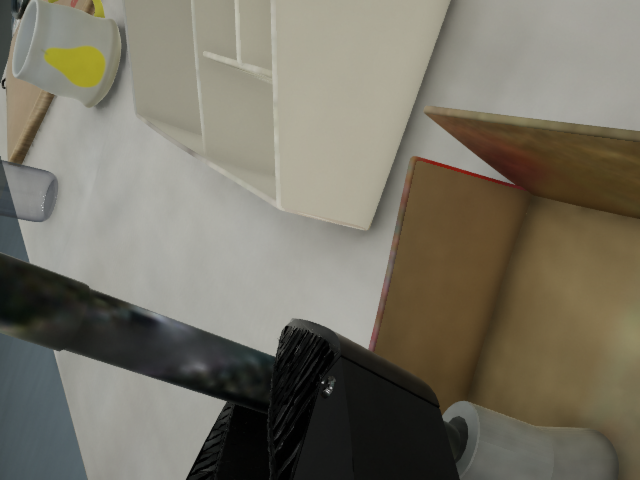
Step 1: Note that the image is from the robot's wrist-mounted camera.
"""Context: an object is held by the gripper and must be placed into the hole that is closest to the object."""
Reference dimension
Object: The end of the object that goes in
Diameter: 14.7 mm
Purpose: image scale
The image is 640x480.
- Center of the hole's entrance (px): [453, 441]
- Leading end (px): [447, 445]
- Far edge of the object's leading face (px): [432, 440]
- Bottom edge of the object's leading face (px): [441, 467]
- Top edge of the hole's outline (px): [460, 416]
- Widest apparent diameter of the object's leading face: 44 px
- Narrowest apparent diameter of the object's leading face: 31 px
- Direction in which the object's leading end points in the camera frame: [0.78, 0.38, 0.49]
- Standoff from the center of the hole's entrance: 2 mm
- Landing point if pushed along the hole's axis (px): [451, 447]
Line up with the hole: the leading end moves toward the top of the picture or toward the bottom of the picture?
Up
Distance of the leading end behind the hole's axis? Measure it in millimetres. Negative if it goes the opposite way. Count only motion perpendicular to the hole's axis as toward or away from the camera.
0
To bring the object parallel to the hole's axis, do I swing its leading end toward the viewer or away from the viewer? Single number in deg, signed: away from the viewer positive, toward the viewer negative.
-14.8
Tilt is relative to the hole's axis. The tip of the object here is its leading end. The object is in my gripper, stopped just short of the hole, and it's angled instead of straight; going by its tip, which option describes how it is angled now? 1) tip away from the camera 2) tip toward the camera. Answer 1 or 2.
1
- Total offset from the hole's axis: 2 mm
